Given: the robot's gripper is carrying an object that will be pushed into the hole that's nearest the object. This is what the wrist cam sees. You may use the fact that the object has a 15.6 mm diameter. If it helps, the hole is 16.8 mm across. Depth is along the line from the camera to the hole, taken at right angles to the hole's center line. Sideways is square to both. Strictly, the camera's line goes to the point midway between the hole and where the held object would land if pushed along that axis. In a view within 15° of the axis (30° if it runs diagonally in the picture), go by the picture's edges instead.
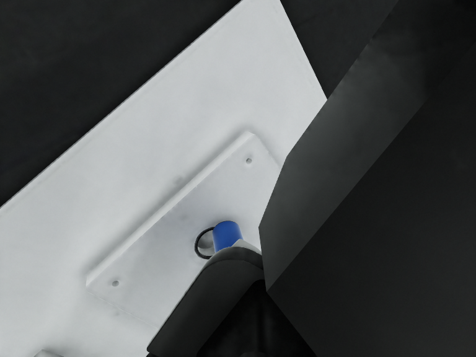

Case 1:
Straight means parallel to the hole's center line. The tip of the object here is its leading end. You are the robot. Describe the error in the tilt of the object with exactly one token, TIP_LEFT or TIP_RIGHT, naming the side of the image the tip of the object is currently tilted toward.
TIP_RIGHT
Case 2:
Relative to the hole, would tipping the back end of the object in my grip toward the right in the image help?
Yes
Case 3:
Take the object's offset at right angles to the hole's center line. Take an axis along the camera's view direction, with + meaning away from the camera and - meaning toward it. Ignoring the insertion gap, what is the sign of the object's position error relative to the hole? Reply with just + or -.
-
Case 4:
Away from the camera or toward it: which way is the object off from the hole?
toward
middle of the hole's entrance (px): (212, 243)
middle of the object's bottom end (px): (226, 232)
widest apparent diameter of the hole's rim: 32 px
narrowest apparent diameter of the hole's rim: 24 px
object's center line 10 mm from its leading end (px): (229, 244)
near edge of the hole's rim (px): (205, 232)
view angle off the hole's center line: 38 deg
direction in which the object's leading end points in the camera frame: [-0.19, -0.44, 0.88]
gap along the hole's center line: 2 mm
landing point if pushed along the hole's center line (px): (224, 229)
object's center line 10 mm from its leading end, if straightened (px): (233, 242)
